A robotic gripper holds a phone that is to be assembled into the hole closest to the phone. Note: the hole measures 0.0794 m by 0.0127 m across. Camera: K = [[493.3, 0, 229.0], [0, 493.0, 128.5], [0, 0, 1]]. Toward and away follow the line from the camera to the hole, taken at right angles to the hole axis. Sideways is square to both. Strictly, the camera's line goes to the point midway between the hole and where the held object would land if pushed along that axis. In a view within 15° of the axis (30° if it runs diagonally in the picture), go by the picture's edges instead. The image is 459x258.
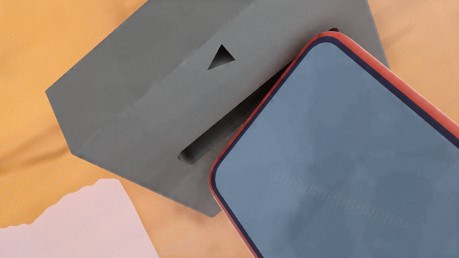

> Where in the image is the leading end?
[265, 106]
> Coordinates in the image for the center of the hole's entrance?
[259, 99]
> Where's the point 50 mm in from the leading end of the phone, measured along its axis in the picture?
[348, 199]
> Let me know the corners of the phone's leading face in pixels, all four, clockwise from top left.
[313, 31], [327, 40], [223, 171], [206, 167]
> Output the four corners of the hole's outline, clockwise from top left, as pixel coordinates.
[174, 157], [335, 24], [343, 41], [190, 166]
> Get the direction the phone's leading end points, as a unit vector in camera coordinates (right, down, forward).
[-0.49, -0.63, 0.61]
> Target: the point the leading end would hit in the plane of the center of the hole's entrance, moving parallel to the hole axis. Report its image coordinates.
[257, 96]
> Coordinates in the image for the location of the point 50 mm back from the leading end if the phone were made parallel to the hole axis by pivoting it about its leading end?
[344, 207]
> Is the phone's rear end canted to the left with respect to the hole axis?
No
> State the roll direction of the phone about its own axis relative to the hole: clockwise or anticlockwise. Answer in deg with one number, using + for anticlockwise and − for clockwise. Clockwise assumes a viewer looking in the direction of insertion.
+16
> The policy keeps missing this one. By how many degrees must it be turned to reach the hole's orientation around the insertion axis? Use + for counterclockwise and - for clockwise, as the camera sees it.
-16°
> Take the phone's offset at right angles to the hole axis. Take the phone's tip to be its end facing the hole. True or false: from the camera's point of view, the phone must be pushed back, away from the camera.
True
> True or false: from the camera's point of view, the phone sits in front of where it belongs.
True
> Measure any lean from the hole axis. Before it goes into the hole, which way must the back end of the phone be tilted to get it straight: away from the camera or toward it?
The back end must be tilted 4° away from the camera.
